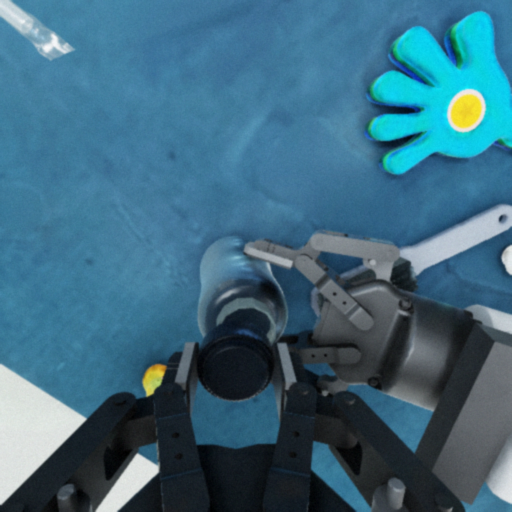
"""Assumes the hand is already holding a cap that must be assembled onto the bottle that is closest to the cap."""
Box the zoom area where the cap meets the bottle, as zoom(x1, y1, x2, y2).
zoom(170, 280, 330, 440)
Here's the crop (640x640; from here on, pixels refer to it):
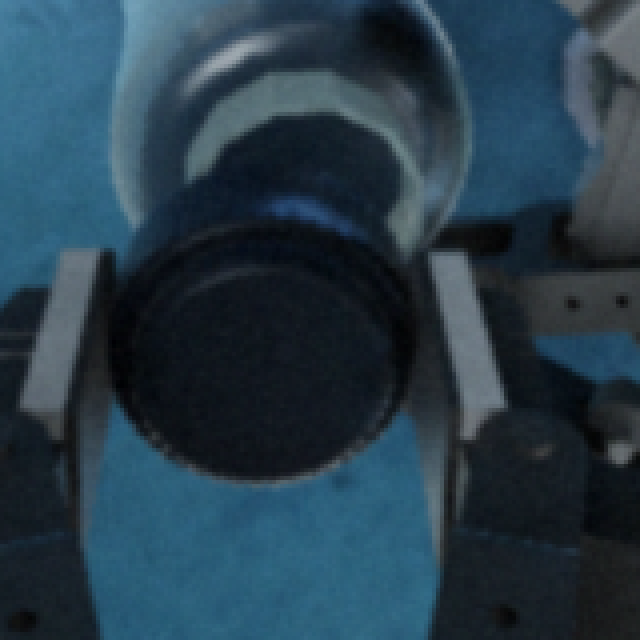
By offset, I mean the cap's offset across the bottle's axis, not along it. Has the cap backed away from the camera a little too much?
Yes
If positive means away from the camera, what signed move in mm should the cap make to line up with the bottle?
-6.0 mm
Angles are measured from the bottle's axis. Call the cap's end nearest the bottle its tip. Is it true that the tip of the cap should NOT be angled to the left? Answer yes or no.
no
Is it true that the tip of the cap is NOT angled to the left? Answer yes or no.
yes
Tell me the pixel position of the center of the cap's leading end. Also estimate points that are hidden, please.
(263, 293)
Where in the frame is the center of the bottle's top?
(305, 213)
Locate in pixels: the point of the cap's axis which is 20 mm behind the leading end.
(262, 379)
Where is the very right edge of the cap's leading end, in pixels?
(409, 275)
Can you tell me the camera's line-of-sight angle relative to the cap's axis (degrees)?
32 degrees
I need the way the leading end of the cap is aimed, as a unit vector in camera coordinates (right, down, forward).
[-0.05, -0.29, 0.96]
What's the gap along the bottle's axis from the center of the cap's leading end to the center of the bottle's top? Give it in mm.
9.7 mm
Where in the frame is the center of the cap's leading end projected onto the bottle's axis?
(311, 247)
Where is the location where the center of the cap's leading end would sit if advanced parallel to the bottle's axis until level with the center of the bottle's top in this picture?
(259, 257)
